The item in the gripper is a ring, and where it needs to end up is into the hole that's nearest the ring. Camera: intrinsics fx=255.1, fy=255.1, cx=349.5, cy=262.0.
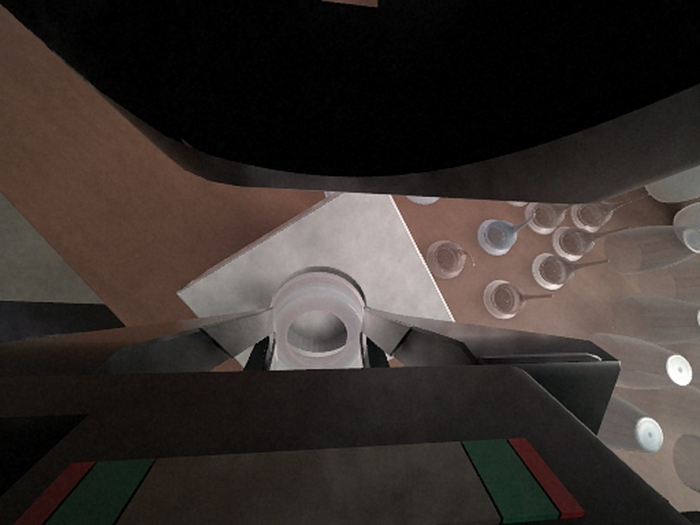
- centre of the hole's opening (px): [319, 311]
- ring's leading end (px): [318, 317]
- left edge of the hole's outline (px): [270, 309]
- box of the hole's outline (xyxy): [270, 266, 367, 352]
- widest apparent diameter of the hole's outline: 97 px
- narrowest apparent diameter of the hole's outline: 86 px
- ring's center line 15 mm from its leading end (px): [317, 334]
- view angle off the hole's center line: 28°
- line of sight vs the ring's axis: 26°
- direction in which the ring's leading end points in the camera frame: [-0.10, -0.23, 0.97]
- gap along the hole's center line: 6 mm
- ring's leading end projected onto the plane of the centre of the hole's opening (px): [318, 311]
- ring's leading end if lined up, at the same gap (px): [319, 317]
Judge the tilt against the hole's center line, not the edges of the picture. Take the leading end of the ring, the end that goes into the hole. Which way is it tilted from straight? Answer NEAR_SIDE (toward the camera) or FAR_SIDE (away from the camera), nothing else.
FAR_SIDE
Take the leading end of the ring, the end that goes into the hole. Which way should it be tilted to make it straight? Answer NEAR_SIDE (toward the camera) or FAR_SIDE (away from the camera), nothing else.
NEAR_SIDE
